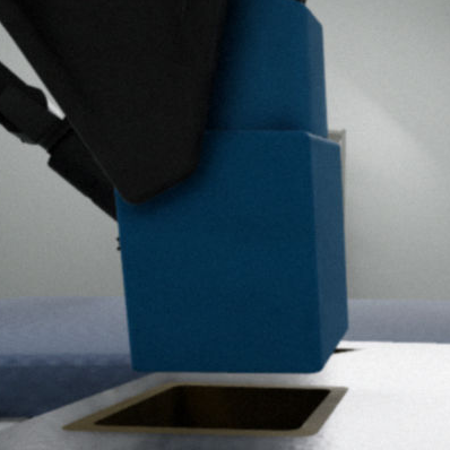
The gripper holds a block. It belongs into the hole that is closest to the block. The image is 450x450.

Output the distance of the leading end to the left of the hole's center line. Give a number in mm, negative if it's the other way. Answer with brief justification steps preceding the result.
Leading end at (253, 347), hole at (228, 404)
Gap along the axis ≈ 10.6 mm
Pushed straight in, it lands at (253, 401)
Its miss has a component of 25.0 px right
Scale that way ≈ 5.48 px/mm
Offset = 25.0 / 5.48 = 4.6 mm
Answer: -4.6

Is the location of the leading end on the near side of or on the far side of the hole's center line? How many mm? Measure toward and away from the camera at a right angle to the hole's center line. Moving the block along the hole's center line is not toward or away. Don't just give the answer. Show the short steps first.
Leading end at (253, 347), hole at (228, 404)
Gap along the axis ≈ 10.6 mm
Pushed straight in, it lands at (253, 401)
Its miss has a component of 1.9 px to the far side
Scale that way ≈ 1.14 px/mm
Offset = 1.9 / 1.14 = 1.7 mm
Answer: 1.7 mm to the far side

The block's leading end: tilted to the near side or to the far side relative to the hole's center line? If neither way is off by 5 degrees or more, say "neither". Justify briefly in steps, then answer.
If it were straight, the block would be seen about 83° from end-on
It's seen about 75° from end-on
Its rear end leans 83 - 75 = 8° to the near side, so its leading end points to the far side
Answer: Far side

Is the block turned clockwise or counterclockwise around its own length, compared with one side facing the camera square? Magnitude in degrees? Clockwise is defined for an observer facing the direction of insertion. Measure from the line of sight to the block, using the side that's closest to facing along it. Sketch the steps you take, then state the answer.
Across its leading end, its midline runs from (169, 346) to (337, 347)
Square to the camera, that would run from (162, 353) to (337, 341)
So it's rolled about 18° clockwise
Answer: 18 degrees clockwise

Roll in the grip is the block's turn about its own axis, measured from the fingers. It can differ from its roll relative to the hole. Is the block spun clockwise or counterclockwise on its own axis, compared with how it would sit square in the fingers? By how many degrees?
0 degrees

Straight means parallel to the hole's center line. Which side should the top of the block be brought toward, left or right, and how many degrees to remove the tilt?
Right, 4°

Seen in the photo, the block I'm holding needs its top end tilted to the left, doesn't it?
No
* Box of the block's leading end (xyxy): [126, 326, 350, 374]
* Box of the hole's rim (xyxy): [87, 385, 333, 431]
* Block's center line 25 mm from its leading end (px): (244, 214)
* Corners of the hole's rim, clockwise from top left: (87, 425), (176, 385), (333, 389), (297, 431)
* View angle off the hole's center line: 77 degrees
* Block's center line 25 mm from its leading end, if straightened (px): (253, 215)
